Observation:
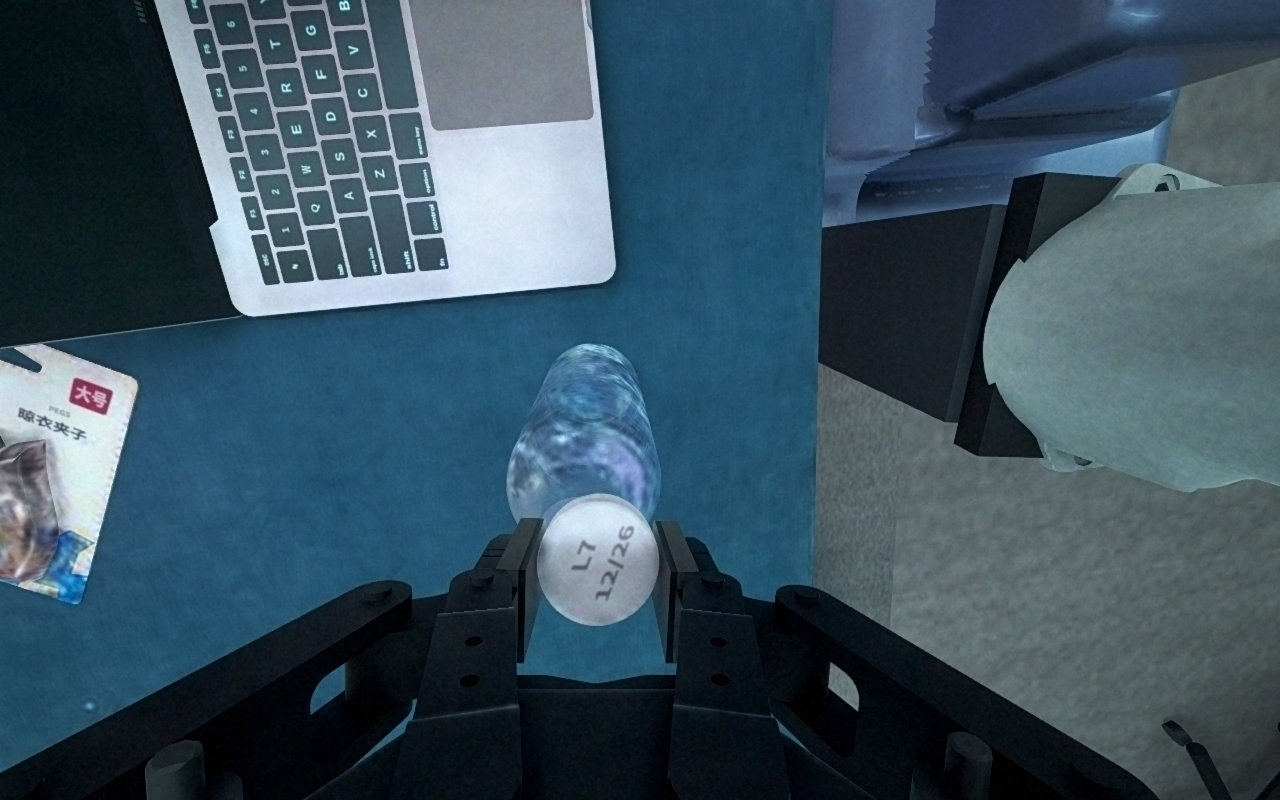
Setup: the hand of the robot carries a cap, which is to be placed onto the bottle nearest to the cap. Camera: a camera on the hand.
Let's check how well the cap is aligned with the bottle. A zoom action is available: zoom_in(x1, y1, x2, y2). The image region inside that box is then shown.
zoom_in(510, 420, 740, 650)
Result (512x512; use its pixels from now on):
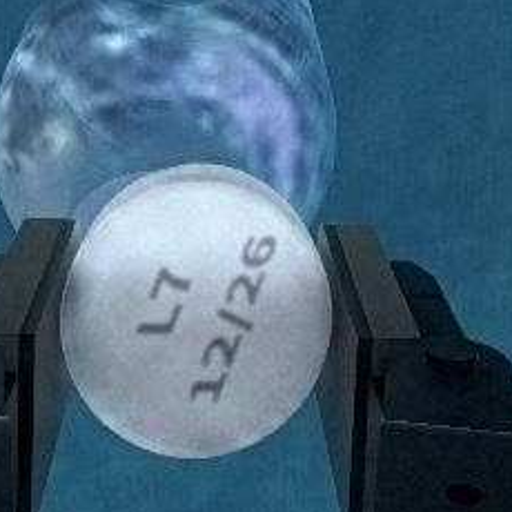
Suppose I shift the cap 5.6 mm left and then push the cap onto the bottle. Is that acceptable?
Not yet. Tilt the cap's back end 22° away from the camera, pivoting on its leading end. Then make that move, and guide it straight on.
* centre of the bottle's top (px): [156, 257]
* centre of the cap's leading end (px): [197, 288]
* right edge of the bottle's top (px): [252, 258]
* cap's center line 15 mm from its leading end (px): [198, 311]
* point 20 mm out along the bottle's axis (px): [150, 344]
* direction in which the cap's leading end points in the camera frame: [-0.09, 0.11, 0.99]
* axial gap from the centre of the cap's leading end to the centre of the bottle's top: 8.1 mm
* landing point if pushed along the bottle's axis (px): [197, 256]
